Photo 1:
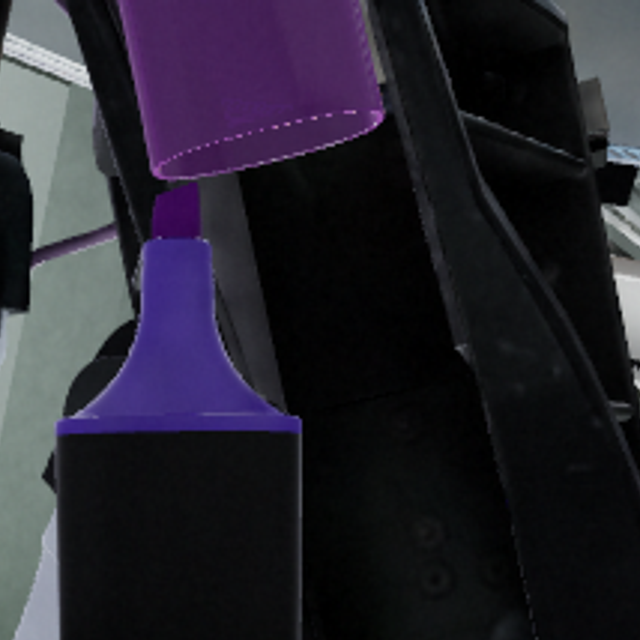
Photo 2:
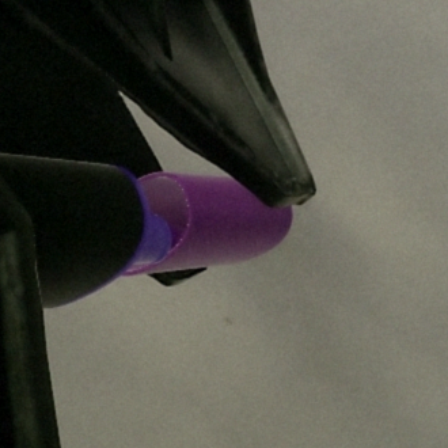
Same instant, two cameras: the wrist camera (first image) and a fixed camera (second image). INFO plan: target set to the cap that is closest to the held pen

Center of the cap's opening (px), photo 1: (267, 146)
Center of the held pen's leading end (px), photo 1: (177, 183)
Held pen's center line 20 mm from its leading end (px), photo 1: (178, 366)
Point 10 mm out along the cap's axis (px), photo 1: (285, 233)
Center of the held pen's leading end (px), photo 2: (174, 239)
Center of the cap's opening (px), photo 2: (139, 225)
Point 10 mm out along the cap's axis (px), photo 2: (96, 226)
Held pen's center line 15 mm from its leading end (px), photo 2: (120, 238)
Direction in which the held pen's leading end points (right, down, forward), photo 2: [0.48, 0.04, 0.88]
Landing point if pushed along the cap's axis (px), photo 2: (187, 238)
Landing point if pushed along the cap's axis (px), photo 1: (171, 155)
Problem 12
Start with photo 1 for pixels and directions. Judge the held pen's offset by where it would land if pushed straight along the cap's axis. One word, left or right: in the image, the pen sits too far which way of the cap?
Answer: left
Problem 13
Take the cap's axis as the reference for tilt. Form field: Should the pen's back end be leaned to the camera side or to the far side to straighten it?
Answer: The back end should be leaned 2° to the far side.
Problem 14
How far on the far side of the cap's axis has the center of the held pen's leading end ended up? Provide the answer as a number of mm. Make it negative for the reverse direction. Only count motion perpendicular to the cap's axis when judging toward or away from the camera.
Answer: -6.2
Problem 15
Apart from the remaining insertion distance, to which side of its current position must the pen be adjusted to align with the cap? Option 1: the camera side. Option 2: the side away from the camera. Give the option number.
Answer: 2
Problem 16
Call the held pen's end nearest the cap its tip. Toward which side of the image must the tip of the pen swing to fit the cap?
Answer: Left
